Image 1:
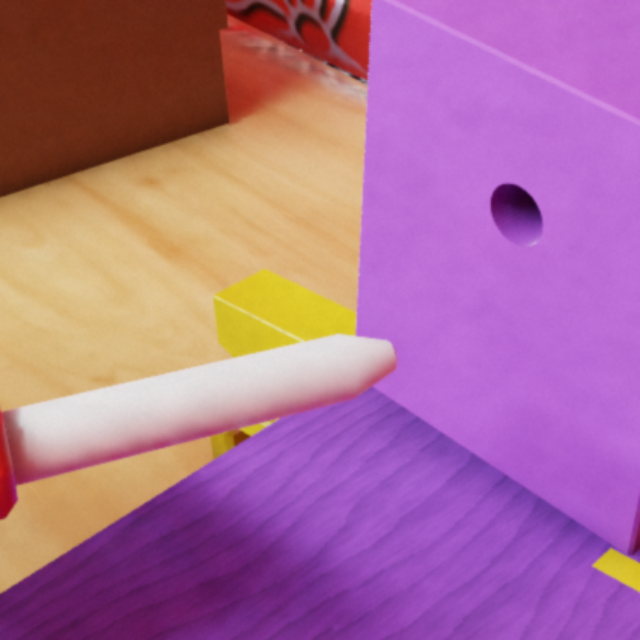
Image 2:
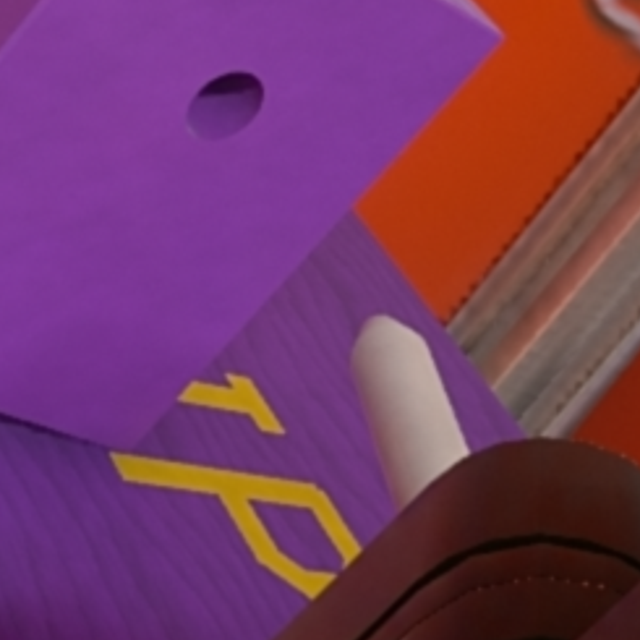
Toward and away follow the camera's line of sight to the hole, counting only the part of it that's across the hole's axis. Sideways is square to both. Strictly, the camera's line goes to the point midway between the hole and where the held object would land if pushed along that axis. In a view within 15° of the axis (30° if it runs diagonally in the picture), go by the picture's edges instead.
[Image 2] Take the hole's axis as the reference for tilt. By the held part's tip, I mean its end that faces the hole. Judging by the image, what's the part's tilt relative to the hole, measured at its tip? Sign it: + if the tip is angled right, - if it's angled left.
9°

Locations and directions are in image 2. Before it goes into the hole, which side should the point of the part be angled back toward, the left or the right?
It should be angled back toward the left.

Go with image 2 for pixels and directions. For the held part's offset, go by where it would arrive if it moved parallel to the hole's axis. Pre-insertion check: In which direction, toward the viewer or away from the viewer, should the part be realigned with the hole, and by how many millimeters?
Toward the viewer, 7.4 mm

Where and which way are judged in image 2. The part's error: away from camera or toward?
Away from the camera.

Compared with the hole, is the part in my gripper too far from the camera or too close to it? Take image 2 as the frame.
It's too far from the camera.

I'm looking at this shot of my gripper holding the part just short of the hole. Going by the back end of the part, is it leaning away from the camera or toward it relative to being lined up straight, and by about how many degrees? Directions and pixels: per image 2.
Toward the camera, 23°

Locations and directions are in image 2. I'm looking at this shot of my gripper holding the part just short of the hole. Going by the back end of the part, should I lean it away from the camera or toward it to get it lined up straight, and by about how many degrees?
Away from the camera, 23°

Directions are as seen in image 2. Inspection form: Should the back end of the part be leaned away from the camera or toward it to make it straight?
The back end should be leaned 23° away from the camera.
